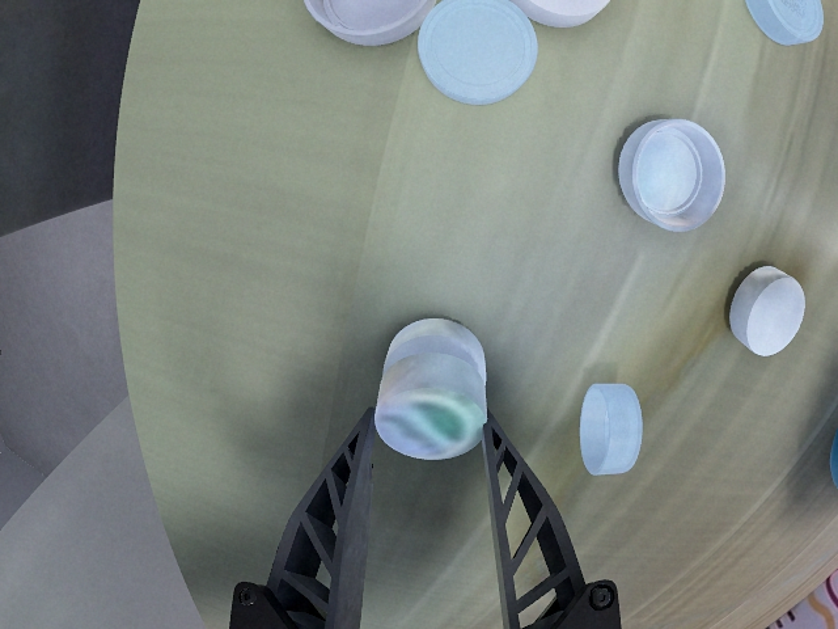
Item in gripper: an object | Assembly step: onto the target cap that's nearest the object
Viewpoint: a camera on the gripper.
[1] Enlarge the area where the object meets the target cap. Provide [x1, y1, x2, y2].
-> [330, 290, 500, 460]
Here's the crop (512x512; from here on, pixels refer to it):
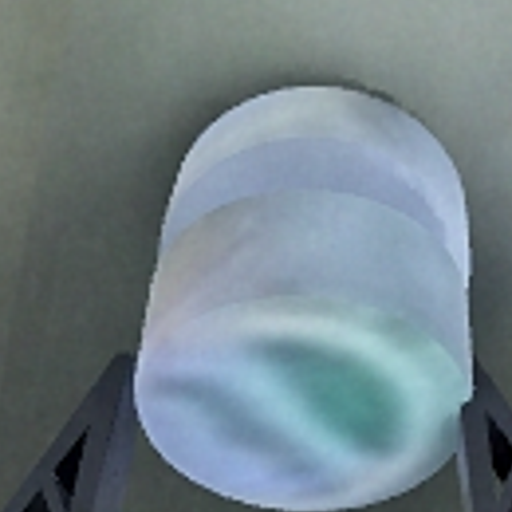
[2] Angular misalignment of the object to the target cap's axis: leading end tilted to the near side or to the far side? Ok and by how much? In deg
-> Near side, 10°
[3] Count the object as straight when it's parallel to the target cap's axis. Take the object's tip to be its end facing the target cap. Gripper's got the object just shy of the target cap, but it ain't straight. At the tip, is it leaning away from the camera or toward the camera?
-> Toward
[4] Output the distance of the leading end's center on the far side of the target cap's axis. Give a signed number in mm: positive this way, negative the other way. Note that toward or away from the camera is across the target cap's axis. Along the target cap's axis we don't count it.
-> -0.3
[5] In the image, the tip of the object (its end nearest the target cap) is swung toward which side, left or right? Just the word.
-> left
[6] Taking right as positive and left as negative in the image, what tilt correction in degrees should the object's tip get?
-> 2°
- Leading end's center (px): (308, 308)
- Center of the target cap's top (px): (312, 277)
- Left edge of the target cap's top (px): (157, 260)
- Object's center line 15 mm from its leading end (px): (302, 419)
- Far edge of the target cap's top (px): (299, 398)
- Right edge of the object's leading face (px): (465, 319)
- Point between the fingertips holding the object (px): (288, 356)
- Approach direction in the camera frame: [0.09, -0.40, 0.91]
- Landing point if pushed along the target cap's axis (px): (312, 274)
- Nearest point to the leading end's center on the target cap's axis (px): (309, 311)
